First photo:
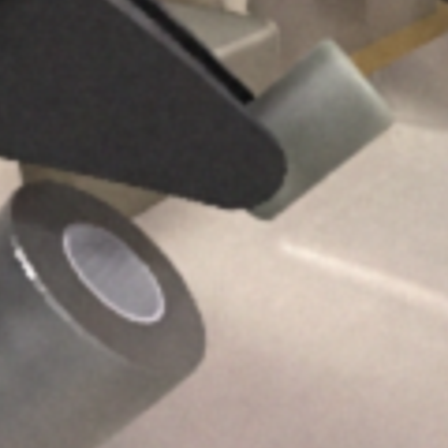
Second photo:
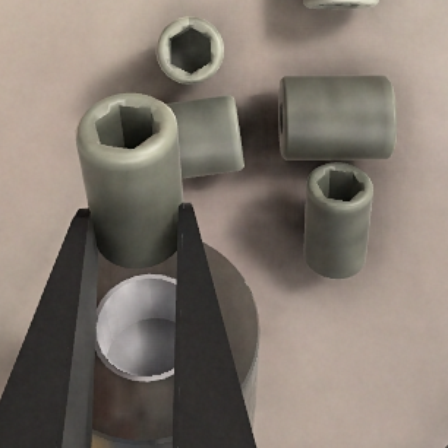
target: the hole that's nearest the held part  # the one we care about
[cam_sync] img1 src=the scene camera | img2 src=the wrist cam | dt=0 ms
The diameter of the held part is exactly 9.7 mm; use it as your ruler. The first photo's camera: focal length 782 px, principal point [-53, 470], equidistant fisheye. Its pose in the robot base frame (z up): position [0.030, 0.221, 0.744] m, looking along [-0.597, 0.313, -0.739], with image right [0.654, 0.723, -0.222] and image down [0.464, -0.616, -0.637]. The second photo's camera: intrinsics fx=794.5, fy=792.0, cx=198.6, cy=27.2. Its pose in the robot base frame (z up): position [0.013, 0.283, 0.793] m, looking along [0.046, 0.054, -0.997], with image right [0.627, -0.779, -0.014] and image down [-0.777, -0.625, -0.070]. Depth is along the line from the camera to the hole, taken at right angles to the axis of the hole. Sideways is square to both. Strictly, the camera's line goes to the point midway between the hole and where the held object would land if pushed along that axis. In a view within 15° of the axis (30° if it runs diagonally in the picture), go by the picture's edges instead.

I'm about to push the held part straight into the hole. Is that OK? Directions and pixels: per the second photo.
Not yet. Swing the held part's rear end 5° towards the camera, pivoting on its leading end. Shift the held part 0.0023 m towards the camera. Then guide it straight in.
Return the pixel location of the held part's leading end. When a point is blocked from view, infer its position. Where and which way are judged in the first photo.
[233, 184]
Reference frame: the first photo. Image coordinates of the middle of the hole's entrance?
[115, 270]
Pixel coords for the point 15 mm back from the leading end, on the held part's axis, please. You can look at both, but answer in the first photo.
[351, 88]
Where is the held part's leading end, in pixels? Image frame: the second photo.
[140, 234]
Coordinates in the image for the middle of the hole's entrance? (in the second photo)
[148, 325]
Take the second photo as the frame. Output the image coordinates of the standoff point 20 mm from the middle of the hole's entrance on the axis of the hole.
[135, 229]
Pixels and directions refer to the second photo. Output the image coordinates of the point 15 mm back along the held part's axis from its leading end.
[127, 135]
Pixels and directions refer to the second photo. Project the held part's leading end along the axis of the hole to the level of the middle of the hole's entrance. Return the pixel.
[149, 306]
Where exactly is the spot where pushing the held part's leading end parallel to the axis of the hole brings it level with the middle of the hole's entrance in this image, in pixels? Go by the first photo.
[132, 282]
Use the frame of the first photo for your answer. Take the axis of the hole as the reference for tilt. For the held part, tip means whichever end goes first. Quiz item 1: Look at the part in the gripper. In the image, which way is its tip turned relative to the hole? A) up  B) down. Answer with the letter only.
A
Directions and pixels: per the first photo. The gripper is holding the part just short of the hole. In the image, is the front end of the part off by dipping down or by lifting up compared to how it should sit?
up
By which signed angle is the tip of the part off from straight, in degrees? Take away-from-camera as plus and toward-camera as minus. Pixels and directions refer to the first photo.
-3°
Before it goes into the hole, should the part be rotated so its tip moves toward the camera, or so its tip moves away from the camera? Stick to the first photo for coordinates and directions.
It should be rotated so its tip moves away from the camera.
